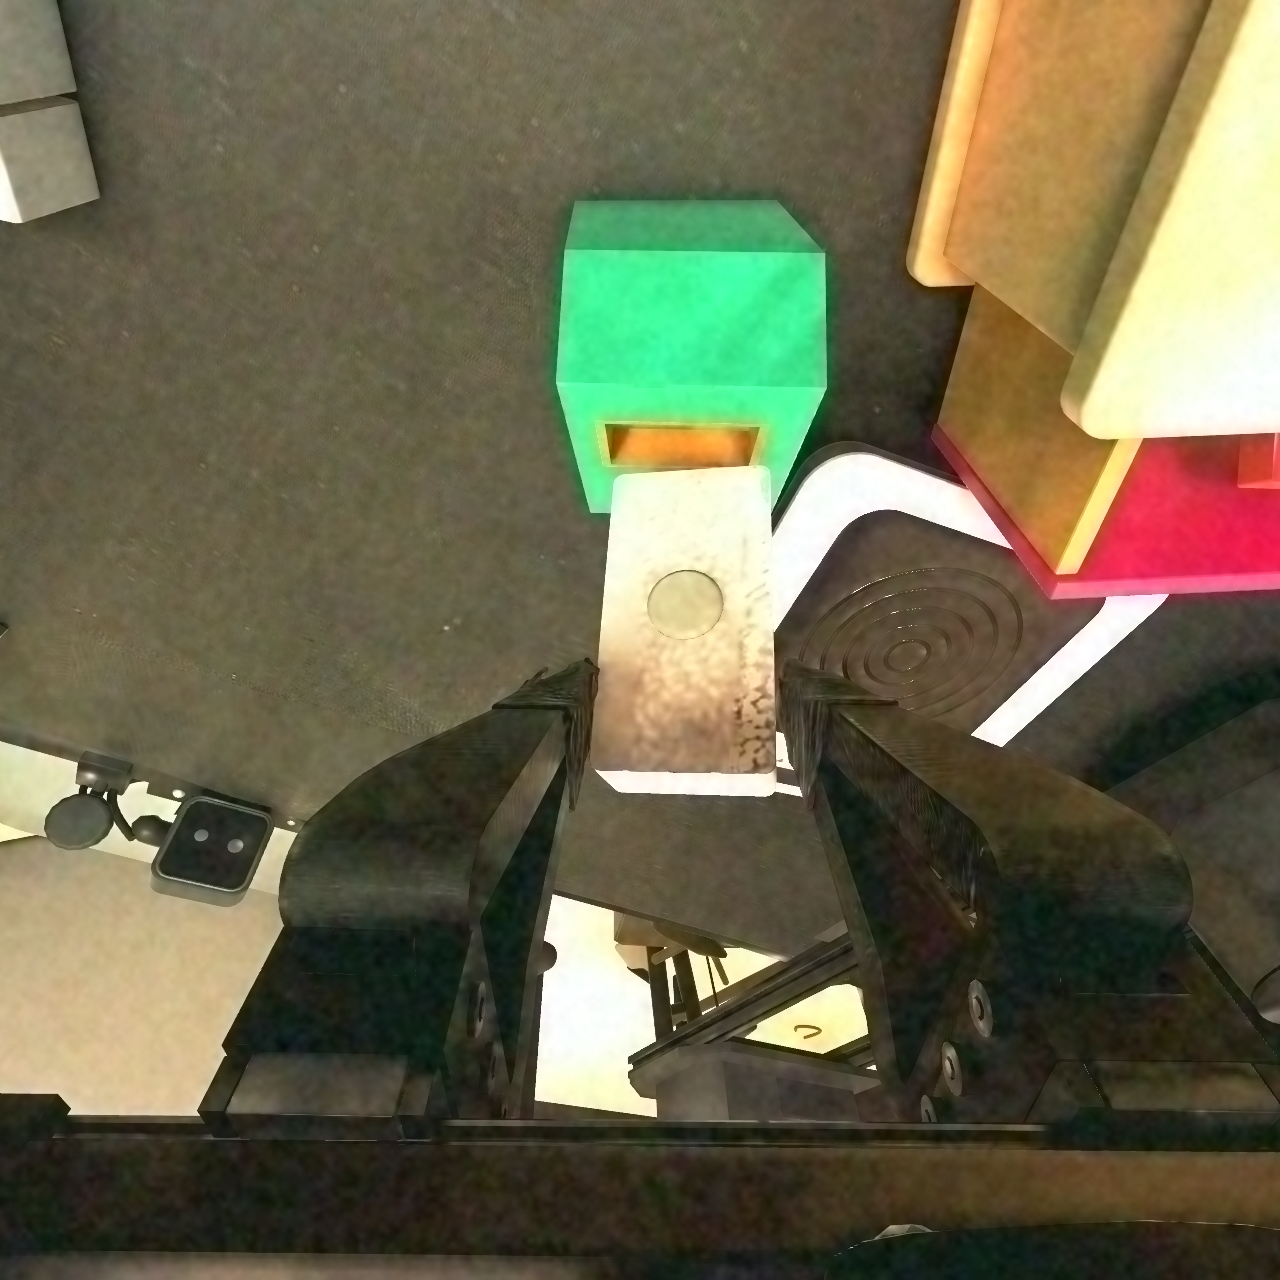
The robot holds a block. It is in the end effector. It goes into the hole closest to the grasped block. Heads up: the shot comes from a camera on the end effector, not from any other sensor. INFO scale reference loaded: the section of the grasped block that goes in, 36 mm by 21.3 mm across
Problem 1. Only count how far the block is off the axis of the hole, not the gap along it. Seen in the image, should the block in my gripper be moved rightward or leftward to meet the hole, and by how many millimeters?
Leftward, 4.0 mm
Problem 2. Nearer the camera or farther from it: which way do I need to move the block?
Farther from it.
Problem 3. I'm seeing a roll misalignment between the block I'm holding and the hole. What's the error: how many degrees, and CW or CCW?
9° CCW
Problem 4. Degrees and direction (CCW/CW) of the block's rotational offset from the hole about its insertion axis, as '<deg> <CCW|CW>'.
9 CCW
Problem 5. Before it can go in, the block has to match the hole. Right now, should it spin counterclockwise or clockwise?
clockwise
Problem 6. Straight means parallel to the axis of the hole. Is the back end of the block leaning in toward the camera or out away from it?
toward
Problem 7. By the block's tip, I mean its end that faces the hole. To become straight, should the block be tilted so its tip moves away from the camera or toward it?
It should be tilted so its tip moves toward the camera.
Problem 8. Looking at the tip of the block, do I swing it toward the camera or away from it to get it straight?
Toward
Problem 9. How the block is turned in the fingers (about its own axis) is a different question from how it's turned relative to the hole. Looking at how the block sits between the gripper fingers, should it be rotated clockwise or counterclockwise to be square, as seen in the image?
Clockwise
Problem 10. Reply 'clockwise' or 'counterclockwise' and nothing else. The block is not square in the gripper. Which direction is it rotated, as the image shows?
counterclockwise
